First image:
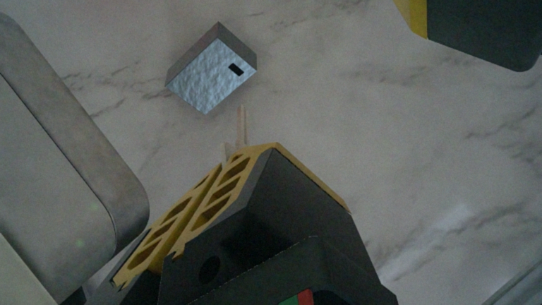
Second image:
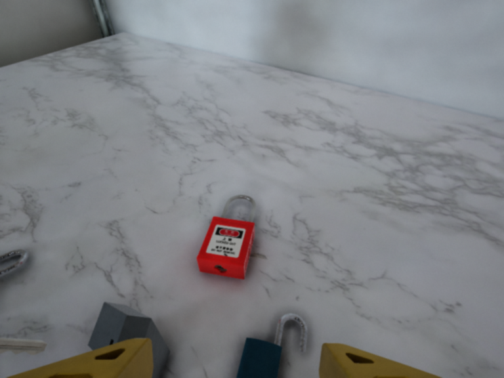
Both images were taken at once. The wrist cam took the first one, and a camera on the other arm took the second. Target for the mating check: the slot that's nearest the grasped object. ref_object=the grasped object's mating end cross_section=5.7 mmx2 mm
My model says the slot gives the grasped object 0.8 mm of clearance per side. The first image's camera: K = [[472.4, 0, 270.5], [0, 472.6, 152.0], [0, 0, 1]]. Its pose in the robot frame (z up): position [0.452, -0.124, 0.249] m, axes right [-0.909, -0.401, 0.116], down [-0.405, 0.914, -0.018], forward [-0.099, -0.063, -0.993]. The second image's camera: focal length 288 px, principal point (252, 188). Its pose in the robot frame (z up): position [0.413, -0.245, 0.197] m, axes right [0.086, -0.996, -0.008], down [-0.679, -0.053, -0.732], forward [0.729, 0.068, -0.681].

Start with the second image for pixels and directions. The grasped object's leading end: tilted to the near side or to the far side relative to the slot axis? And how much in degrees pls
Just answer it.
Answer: 1° to the far side
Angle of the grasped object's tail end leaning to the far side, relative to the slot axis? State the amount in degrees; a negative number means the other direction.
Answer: -1
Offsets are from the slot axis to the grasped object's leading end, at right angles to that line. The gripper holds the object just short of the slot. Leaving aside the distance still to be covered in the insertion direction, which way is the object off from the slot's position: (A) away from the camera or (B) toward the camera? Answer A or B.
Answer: B
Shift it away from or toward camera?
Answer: Away
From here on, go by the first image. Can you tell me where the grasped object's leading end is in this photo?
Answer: (242, 106)
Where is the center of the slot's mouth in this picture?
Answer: (236, 69)
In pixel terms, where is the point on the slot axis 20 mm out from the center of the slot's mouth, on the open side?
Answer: (235, 96)
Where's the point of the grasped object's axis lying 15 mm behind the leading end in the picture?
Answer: (242, 130)
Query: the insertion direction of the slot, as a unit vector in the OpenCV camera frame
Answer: [-0.04, -0.69, 0.73]
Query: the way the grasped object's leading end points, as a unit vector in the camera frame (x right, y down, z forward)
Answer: [-0.06, -0.68, 0.74]
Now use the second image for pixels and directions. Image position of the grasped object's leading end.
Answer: (45, 347)
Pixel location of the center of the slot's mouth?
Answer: (109, 347)
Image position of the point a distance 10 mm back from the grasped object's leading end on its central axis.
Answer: (18, 346)
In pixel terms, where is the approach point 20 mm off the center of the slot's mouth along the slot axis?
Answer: (68, 345)
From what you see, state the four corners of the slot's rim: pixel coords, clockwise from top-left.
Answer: (111, 338), (113, 340), (108, 356), (106, 353)
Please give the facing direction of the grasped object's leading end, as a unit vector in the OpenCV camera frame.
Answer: [0.67, 0.39, 0.63]
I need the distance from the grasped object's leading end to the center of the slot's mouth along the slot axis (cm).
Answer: 3.05
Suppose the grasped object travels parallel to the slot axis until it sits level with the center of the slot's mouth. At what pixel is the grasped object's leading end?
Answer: (112, 350)
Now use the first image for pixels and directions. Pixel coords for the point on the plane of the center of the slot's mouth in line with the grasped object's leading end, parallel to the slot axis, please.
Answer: (242, 65)
